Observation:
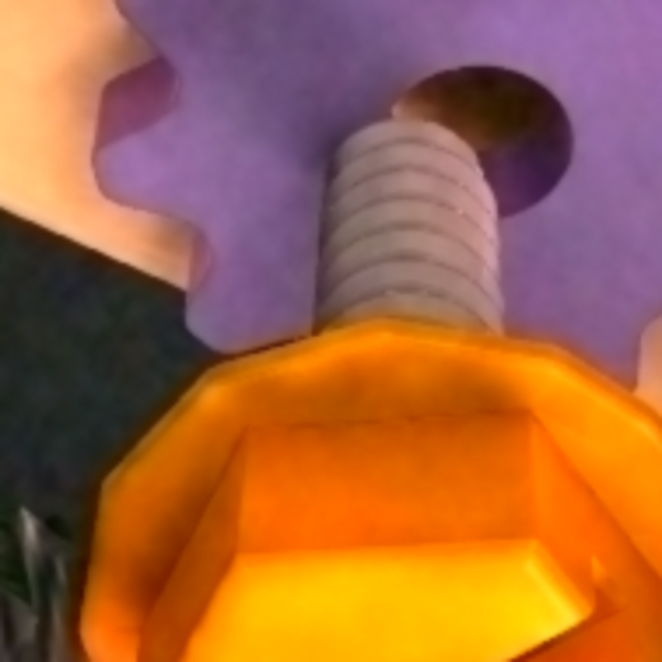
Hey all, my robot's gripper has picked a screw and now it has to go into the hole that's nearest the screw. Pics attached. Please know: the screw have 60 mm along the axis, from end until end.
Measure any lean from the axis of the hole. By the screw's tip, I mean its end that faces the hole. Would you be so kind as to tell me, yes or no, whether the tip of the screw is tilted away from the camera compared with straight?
Yes

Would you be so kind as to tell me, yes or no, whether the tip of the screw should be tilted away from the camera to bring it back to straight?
No

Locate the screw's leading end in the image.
(403, 185)

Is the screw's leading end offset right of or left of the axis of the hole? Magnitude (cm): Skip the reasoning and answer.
Left, 0.5 cm

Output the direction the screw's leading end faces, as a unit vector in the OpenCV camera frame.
[0.01, -0.52, 0.85]

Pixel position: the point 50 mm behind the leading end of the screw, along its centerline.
(398, 626)

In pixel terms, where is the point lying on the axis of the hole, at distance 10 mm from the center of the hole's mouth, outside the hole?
(481, 235)

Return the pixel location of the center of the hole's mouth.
(476, 147)

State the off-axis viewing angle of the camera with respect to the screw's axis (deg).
27 deg

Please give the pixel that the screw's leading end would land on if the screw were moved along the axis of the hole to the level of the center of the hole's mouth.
(403, 147)
